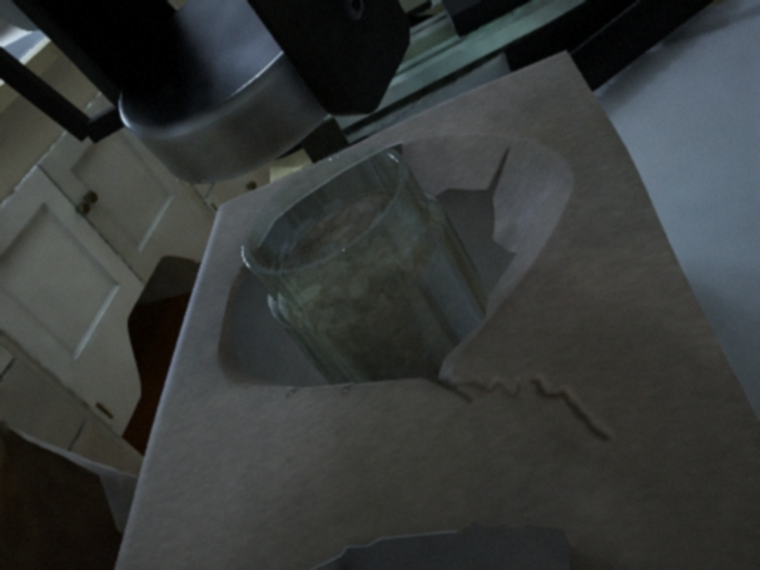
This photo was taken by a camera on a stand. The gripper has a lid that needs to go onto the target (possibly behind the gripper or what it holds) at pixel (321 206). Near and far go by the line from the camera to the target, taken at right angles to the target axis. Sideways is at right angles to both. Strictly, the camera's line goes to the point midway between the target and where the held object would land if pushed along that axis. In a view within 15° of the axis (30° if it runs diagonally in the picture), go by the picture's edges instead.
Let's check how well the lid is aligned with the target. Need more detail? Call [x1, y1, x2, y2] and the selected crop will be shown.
[70, 0, 510, 440]
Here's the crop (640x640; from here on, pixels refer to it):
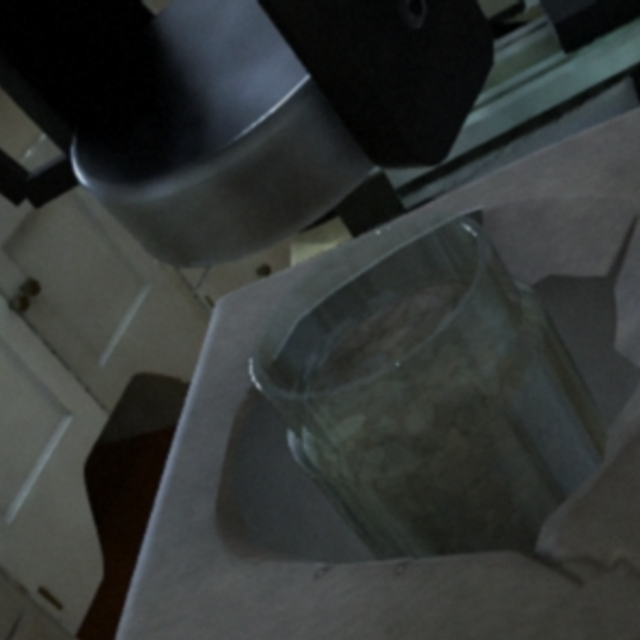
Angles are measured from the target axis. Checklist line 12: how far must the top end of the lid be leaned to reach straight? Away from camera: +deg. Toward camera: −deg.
10°
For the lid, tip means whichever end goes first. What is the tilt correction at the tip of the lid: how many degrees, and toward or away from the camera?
10° toward the camera
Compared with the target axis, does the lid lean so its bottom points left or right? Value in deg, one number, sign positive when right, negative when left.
5
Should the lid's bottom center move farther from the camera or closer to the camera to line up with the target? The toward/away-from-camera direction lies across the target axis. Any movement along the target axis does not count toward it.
closer
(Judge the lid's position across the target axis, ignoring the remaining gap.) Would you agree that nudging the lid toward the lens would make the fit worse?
No
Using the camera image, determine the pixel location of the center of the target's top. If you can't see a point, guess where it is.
(365, 300)
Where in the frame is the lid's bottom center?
(277, 132)
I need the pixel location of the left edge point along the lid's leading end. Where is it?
(139, 240)
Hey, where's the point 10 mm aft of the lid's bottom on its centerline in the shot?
(229, 71)
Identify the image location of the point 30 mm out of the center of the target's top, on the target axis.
(245, 119)
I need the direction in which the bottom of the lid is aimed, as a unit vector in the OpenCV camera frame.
[0.46, 0.54, 0.71]
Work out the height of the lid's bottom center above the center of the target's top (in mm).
26.0 mm
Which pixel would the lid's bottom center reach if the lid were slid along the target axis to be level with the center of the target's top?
(377, 286)
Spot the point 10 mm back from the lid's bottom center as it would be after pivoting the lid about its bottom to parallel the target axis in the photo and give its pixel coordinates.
(232, 62)
